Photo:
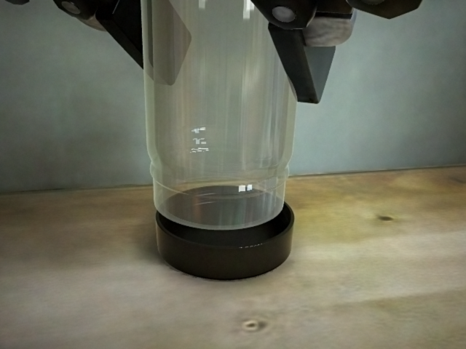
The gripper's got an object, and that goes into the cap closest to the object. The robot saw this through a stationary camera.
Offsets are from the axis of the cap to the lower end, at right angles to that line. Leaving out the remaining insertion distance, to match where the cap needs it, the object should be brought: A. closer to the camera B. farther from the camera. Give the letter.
B
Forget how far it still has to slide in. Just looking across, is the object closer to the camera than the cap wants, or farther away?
closer
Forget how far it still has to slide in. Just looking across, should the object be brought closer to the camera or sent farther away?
farther away
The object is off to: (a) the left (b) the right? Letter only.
a
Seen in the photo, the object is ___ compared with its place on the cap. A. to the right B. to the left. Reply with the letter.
B
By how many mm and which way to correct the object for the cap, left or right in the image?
2.2 mm right
